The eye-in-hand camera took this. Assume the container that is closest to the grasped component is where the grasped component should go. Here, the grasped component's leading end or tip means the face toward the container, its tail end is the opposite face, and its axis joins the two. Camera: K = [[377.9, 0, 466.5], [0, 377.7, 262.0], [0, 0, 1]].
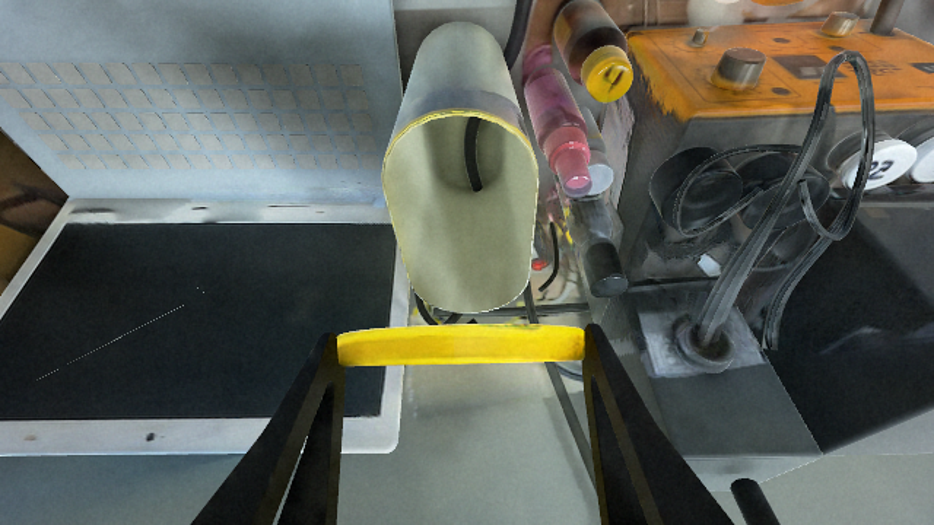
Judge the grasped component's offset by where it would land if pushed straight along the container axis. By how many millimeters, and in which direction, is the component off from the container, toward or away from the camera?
5 mm toward the camera
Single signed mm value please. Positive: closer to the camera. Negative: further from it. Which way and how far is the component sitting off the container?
5
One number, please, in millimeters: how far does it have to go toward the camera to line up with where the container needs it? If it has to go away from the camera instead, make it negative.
-5 mm
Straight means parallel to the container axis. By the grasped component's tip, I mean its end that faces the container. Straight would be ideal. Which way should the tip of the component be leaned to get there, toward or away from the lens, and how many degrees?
Away from the lens, 26°
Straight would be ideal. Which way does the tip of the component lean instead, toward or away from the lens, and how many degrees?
Toward the lens, 26°
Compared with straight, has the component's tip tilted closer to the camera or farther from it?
Closer to the camera.
